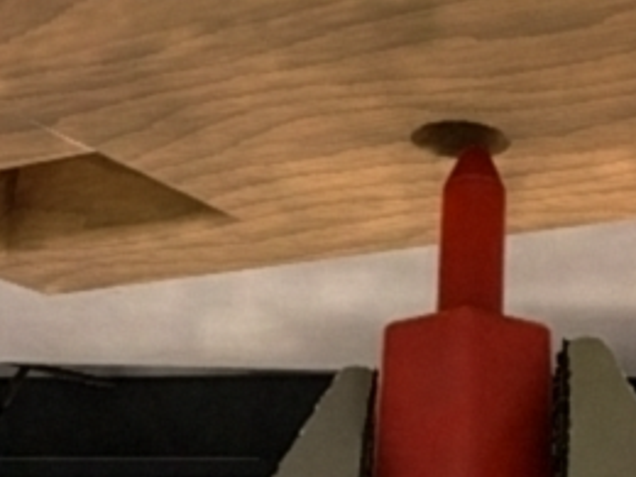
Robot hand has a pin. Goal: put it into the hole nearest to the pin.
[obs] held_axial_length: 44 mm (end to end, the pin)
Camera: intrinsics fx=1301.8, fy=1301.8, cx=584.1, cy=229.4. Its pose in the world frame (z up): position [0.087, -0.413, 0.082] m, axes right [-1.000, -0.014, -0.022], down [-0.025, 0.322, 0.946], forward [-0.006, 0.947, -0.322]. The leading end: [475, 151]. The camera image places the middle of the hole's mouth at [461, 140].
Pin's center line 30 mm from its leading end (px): [466, 412]
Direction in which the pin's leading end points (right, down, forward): [-0.01, -0.90, 0.44]
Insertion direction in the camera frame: [0.02, -0.95, 0.32]
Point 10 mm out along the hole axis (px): [456, 226]
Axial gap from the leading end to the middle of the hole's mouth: 0.0012 m
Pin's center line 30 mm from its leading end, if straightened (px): [461, 421]
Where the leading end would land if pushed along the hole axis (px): [476, 141]
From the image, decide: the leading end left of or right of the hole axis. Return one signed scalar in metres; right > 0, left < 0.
0.0017
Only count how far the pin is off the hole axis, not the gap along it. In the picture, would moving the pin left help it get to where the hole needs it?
Yes
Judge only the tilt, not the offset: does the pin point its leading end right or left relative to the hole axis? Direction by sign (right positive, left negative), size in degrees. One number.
-1
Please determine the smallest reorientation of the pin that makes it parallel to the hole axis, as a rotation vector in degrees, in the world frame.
[-7, 1, 0]
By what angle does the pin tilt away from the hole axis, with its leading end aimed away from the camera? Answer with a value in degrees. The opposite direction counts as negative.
7
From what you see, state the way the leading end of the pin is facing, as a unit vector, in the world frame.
[0.03, 0.12, -0.99]
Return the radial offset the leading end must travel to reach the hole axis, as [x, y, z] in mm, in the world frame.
[1.7, -0.2, 0.0]
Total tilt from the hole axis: 7°
